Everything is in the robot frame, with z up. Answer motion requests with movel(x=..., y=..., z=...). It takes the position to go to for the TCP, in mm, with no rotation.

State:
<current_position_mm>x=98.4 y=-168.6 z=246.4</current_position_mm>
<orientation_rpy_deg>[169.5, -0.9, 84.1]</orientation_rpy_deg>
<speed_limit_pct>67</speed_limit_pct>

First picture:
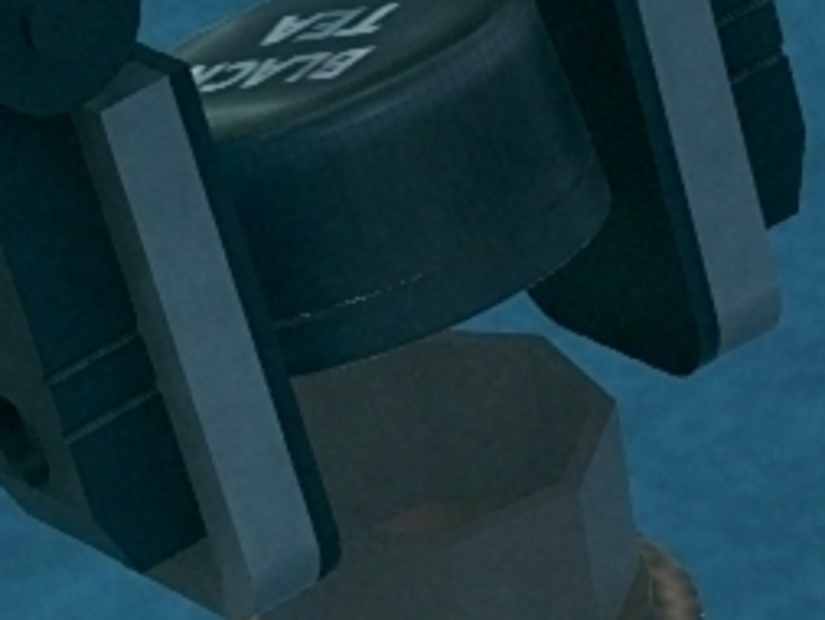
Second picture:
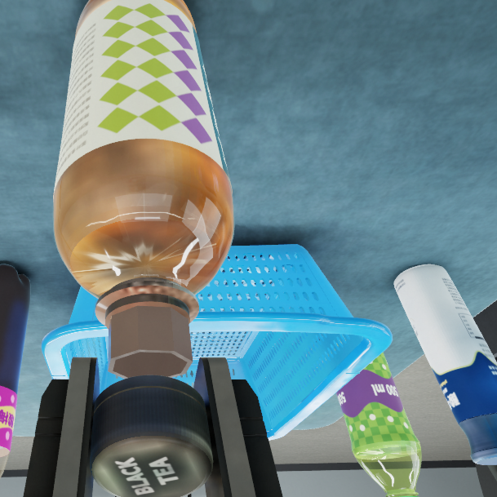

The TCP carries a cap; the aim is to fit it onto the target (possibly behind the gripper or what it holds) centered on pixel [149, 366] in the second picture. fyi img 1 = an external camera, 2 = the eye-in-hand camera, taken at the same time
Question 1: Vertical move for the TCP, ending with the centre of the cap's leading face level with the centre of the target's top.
movel(x=98.4, y=-168.6, z=233.9)
